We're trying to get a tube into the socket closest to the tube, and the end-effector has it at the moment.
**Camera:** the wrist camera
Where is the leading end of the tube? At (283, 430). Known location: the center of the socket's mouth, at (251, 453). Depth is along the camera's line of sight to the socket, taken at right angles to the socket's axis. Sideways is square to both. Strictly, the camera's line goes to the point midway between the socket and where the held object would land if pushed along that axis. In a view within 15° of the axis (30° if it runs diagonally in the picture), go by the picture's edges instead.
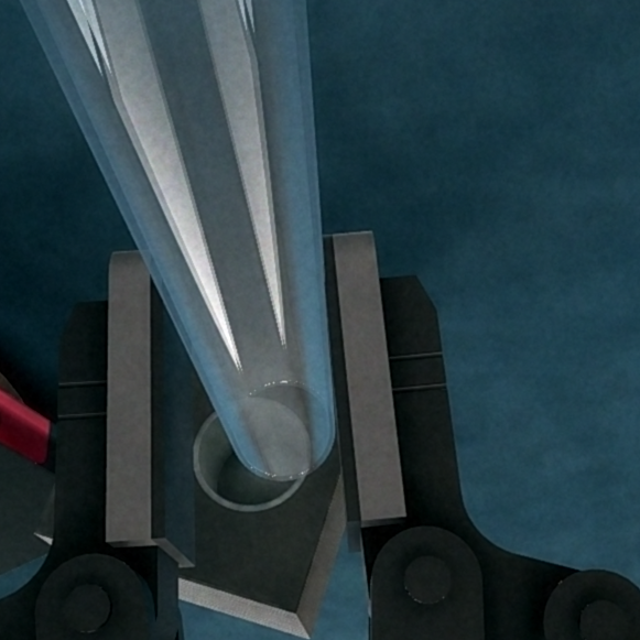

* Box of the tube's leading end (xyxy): [231, 380, 335, 481]
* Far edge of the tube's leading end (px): (266, 383)
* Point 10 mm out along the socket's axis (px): (245, 437)
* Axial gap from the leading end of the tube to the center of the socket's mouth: 8.8 mm
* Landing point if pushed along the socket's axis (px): (287, 444)
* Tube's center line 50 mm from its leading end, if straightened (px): (250, 319)
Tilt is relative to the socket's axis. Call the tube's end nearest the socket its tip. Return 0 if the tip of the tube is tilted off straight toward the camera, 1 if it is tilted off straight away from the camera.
1
